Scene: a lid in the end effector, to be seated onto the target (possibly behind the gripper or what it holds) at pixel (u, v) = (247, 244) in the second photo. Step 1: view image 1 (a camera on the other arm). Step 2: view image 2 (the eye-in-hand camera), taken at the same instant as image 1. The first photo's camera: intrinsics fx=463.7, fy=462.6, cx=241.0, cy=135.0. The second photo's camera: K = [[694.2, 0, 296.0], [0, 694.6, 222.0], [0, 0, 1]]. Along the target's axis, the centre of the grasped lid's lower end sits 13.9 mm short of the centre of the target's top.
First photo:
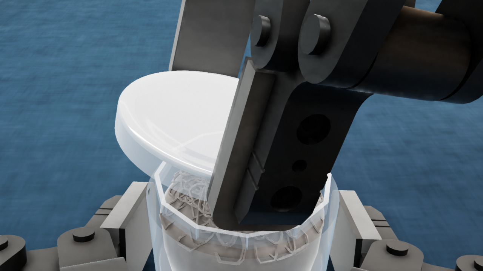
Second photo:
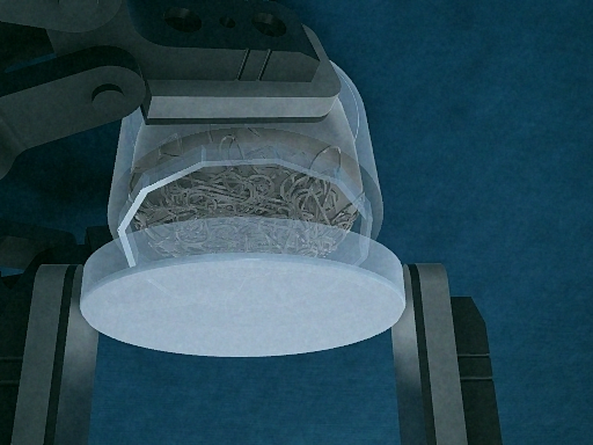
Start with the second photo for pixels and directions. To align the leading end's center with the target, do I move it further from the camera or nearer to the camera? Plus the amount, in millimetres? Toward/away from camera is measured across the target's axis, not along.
6.2 mm further
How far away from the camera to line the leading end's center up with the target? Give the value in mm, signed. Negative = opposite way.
6.2
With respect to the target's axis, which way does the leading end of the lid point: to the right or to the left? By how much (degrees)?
1 degree right
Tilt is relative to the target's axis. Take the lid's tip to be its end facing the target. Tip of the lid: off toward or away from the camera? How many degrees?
Toward, 13°
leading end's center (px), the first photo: (223, 138)
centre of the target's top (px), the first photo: (243, 174)
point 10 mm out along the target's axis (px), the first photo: (244, 146)
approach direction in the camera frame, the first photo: [-0.02, 0.85, 0.53]
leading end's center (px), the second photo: (245, 283)
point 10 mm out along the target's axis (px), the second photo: (248, 283)
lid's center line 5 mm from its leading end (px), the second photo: (245, 308)
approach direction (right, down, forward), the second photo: [-0.06, -0.79, 0.62]
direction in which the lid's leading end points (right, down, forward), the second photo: [-0.03, -0.91, 0.42]
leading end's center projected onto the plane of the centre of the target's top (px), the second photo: (244, 226)
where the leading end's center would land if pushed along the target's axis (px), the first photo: (223, 178)
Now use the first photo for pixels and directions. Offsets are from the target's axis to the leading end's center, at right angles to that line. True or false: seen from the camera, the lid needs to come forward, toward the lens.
False
